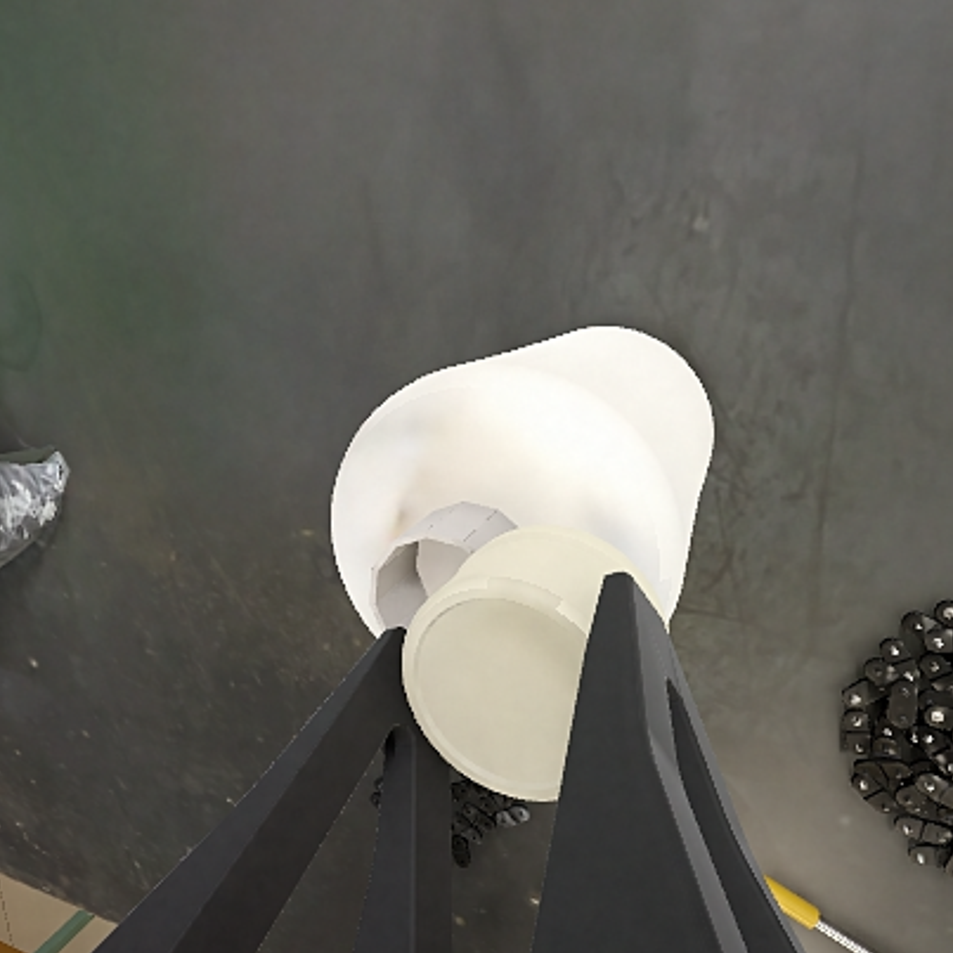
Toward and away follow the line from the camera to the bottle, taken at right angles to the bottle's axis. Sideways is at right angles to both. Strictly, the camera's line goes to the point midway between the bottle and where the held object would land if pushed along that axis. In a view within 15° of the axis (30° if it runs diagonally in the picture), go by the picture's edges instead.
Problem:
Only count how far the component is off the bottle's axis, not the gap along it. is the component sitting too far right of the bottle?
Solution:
yes

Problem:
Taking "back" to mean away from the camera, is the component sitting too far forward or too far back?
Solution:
too far forward

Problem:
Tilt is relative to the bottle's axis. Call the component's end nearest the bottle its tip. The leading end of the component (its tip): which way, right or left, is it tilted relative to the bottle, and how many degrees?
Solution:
Right, 4.3°

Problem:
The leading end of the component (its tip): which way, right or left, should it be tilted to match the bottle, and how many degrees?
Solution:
Left, 4.3°

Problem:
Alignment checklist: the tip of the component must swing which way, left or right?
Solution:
left
